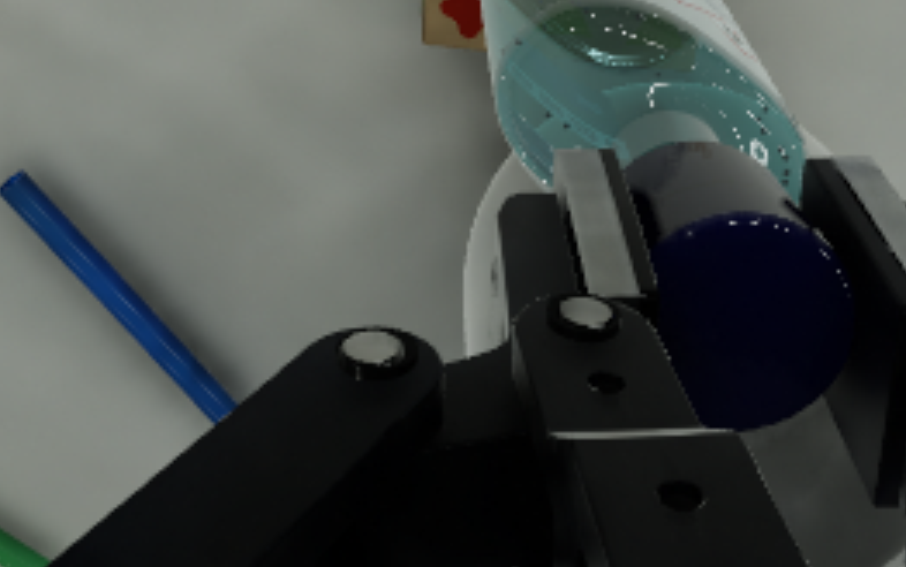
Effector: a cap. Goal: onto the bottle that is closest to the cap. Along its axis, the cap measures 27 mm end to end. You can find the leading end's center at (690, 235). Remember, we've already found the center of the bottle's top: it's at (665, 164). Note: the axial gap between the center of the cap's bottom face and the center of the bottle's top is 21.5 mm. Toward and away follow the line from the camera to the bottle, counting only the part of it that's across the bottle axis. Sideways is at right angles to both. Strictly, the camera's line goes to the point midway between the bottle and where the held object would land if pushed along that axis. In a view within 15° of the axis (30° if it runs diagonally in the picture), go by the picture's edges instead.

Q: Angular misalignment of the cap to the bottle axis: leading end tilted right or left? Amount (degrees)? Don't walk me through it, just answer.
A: left, 2°
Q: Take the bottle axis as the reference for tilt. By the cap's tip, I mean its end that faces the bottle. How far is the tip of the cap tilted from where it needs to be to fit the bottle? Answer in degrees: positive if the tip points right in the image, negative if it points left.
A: -2°
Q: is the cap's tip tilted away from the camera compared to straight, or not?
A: yes
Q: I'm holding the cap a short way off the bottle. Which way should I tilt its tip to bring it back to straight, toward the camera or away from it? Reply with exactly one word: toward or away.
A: toward
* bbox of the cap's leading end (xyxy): [590, 140, 791, 327]
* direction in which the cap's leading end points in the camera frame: [0.00, -0.30, 0.95]
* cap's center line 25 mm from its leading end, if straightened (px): (734, 348)
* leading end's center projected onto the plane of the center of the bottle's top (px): (661, 159)
